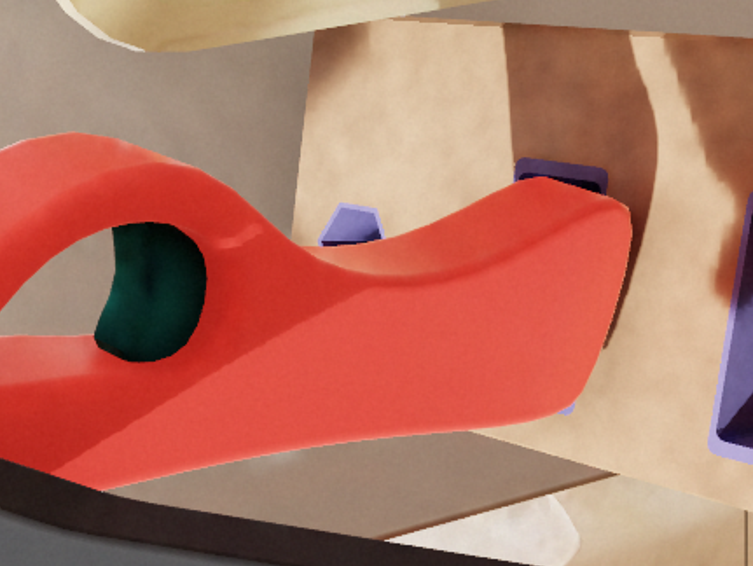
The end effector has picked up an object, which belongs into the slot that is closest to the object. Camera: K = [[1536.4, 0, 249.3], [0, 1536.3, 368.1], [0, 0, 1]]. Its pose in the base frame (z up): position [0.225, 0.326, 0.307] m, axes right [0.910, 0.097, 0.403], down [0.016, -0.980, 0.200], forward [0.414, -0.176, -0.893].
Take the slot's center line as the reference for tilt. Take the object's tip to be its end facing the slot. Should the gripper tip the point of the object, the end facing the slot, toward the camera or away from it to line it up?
Toward the camera
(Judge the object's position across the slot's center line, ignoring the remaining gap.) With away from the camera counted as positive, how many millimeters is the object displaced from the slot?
-10.4 mm
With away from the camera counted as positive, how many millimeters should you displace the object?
10.4 mm
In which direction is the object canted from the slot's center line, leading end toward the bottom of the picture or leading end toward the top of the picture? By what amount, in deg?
Up, 1°
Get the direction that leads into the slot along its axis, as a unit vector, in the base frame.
[0.93, 0.00, -0.37]
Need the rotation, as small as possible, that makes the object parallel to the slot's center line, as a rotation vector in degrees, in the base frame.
[0, -5, 0]
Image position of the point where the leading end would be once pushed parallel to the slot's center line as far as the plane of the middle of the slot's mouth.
(598, 293)
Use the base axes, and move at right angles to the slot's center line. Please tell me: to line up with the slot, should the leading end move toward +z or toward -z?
-z
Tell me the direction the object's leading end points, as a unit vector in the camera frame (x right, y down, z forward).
[0.63, -0.07, 0.77]
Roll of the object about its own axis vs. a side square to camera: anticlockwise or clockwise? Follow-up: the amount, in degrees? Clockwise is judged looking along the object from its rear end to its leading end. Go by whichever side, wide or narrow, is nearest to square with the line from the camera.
Clockwise, 22°
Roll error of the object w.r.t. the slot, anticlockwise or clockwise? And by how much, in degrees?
Clockwise, 8°
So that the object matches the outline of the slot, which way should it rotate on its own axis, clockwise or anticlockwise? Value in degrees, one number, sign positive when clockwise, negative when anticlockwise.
-8
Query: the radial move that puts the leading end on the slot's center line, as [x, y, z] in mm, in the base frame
[-3.9, -0.3, -9.8]
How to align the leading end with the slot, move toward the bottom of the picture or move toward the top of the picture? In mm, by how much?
Up, 1.7 mm
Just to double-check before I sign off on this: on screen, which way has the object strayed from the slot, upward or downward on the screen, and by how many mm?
Downward, 1.7 mm
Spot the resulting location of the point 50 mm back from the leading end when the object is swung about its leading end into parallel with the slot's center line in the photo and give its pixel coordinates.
(379, 303)
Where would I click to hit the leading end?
(577, 294)
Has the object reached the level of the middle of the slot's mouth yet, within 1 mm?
No
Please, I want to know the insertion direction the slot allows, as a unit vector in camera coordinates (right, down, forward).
[0.70, -0.06, 0.71]
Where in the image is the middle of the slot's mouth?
(544, 285)
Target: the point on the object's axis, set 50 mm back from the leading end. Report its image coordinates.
(405, 306)
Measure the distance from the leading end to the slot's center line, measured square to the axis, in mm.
10.5 mm
